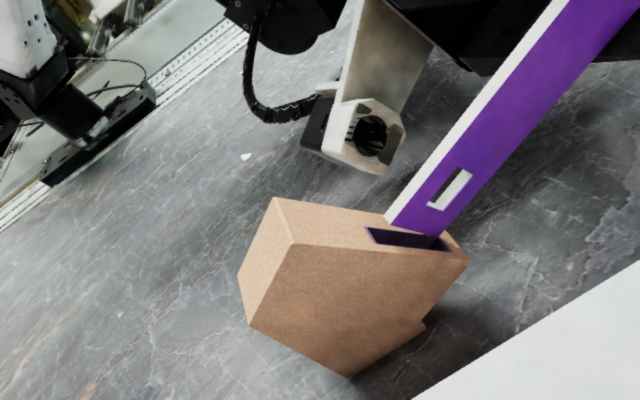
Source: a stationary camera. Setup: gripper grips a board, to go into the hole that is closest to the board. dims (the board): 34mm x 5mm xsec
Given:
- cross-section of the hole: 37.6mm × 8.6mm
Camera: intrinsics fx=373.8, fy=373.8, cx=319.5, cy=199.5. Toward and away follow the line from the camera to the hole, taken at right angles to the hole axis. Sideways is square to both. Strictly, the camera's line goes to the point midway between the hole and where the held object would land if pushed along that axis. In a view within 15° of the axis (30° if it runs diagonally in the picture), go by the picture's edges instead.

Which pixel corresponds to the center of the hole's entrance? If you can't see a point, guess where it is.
(410, 240)
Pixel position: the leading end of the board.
(412, 227)
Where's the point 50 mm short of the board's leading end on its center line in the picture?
(505, 116)
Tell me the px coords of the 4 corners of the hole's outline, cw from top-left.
(366, 227), (438, 237), (450, 251), (377, 243)
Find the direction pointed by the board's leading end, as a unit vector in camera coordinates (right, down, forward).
[-0.54, 0.77, 0.33]
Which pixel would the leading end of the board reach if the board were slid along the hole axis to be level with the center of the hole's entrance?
(407, 234)
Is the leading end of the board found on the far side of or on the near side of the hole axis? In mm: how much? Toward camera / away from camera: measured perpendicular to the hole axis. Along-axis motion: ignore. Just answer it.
far side, 2.3 mm
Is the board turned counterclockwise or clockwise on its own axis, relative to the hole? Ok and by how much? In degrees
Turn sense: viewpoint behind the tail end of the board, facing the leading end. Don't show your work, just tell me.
counterclockwise, 8.7 degrees
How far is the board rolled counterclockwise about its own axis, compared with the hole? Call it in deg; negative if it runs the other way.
8.7
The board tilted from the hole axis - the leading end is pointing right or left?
left
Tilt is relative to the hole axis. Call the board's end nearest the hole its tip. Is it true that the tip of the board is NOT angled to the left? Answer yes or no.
no
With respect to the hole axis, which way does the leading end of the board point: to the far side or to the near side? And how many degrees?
near side, 9.8 degrees
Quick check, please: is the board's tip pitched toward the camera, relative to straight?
Yes
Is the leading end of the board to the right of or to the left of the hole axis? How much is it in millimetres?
left, 2.0 mm
